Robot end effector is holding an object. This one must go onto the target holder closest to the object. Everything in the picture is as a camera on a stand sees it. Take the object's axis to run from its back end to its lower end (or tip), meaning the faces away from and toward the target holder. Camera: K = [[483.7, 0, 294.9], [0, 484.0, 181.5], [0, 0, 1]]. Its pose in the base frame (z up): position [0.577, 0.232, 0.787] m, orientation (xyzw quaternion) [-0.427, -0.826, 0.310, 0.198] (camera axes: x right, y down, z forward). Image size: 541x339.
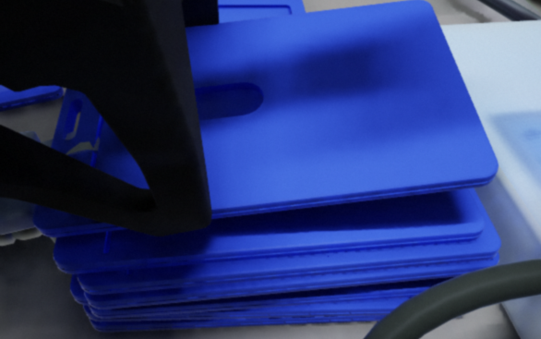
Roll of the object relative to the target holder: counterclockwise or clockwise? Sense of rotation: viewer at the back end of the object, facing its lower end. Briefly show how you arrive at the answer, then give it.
Across its lower end, its midline runs from (63,131) to (457,84)
Matched to the target holder, that would run from (62,138) to (454,77)
So it's rolled about 3° clockwise
Answer: clockwise
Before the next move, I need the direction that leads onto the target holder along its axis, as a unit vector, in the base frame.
[0.00, 0.00, -1.00]
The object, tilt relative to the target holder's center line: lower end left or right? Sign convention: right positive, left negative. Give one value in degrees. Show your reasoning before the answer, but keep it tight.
Lower end at (260,107)
10 mm back along its center line: (255,81)
If it were straight, that would be at (260,77)
The difference has a component of 5.3 px left
At about 3.84 px/mm, that's 5.3 / 3.84 = 1.4 mm
Its back end leans asin(1.4 / 10) = 8° that way, so its lower end points right
Answer: 8
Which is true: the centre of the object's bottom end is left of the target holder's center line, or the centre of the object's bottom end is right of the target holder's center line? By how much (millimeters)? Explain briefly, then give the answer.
Lower end at (260,107), target holder at (269,151)
Gap along the axis ≈ 14.0 mm
Pushed straight on, it lands at (259,145)
Its miss has a component of 9.9 px left
Scale that way ≈ 3.38 px/mm
Offset = 9.9 / 3.38 = 2.9 mm
Answer: left, 2.9 mm
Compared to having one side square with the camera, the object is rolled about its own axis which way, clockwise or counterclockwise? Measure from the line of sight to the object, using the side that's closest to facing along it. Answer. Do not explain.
clockwise
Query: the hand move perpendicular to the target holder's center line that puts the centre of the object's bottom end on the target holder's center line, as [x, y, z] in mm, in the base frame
[0.5, 3.9, 0.0]
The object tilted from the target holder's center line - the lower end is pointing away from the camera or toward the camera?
away
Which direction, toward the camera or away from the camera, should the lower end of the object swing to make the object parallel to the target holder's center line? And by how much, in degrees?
toward, 8°
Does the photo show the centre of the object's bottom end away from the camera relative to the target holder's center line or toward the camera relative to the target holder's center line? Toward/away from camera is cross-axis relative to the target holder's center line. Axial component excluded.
away
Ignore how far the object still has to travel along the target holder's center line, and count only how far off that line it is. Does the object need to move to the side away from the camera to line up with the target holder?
No
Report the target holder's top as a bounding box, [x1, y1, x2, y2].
[46, 76, 493, 268]
